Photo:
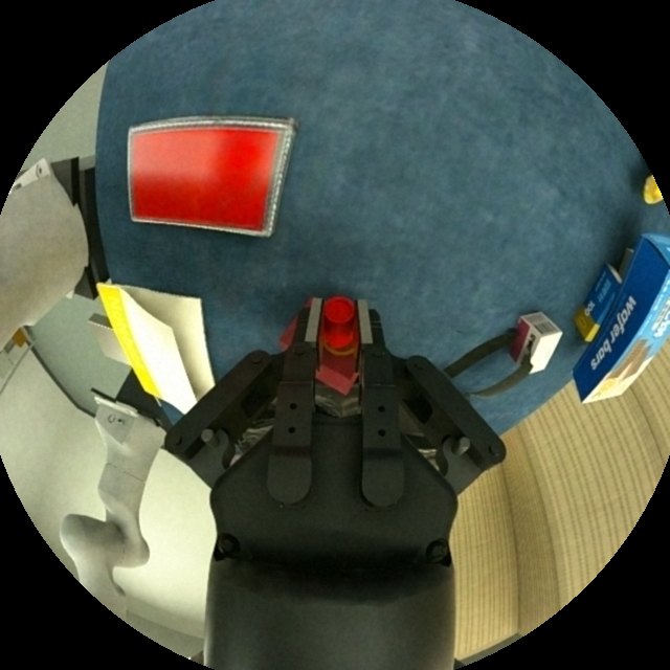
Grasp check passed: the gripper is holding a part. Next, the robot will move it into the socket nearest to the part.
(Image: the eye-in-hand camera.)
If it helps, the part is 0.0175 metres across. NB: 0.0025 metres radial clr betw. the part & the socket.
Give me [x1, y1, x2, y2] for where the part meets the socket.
[270, 260, 380, 370]
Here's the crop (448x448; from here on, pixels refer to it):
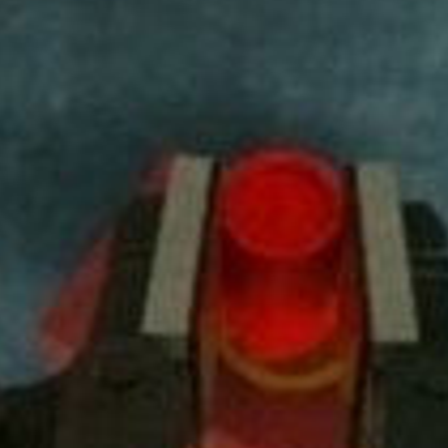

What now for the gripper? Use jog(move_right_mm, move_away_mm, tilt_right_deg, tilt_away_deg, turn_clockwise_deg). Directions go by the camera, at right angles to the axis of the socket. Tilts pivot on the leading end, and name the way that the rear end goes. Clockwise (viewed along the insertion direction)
jog(2.3, 2.9, 1, 0, 0)
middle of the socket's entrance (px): [291, 314]
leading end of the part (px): [277, 310]
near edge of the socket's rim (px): [287, 376]
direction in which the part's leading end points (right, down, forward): [-0.01, 0.47, 0.88]
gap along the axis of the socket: 7 mm
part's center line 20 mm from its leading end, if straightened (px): [281, 246]
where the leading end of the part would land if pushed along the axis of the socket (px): [276, 329]
